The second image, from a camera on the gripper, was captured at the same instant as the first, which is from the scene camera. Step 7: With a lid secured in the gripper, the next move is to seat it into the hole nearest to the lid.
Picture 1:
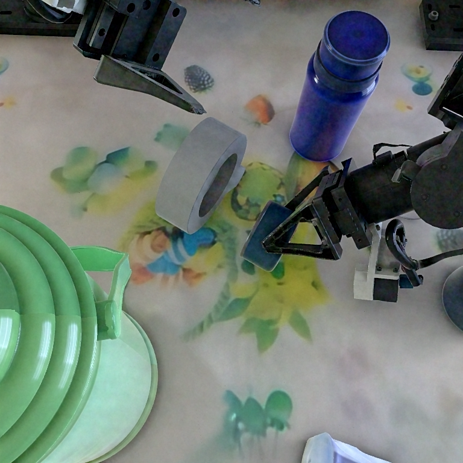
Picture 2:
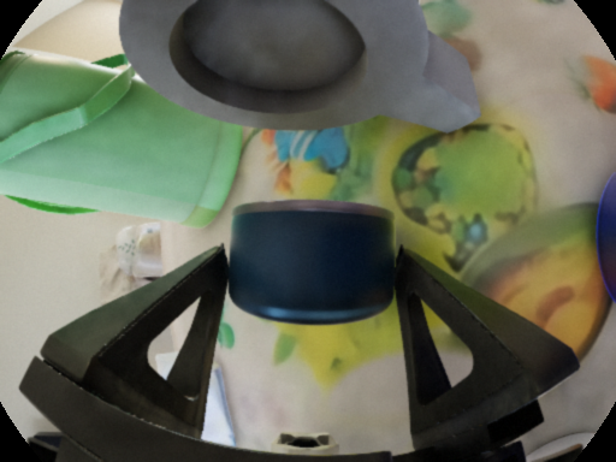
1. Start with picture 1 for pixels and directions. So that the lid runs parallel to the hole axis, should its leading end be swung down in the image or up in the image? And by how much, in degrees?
2° up
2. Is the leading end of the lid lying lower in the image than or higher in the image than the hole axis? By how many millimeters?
19.2 mm lower
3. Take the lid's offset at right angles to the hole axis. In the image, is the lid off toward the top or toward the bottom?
Bottom
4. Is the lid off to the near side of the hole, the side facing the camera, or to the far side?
far
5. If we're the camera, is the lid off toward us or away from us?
away from us
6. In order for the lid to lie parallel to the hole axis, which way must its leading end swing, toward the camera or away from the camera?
Away
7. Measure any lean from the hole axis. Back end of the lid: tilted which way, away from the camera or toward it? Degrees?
Away from the camera, 3°
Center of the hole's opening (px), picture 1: [218, 185]
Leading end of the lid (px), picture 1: [254, 227]
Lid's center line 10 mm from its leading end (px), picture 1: [262, 232]
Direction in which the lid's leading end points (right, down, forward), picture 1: [-0.87, -0.48, 0.09]
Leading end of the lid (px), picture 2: [313, 213]
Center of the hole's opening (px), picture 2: [265, 66]
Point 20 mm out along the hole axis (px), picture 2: [255, 108]
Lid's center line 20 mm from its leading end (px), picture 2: [312, 259]
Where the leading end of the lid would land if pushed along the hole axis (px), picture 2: [322, 112]
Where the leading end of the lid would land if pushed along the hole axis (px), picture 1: [215, 204]
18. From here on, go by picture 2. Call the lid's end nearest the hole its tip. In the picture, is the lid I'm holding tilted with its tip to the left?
Yes
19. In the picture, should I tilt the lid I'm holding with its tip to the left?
No
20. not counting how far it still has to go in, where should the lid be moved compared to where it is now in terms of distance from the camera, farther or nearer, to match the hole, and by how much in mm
nearer, 30.5 mm
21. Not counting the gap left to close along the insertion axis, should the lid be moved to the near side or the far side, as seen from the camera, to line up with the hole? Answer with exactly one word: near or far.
near
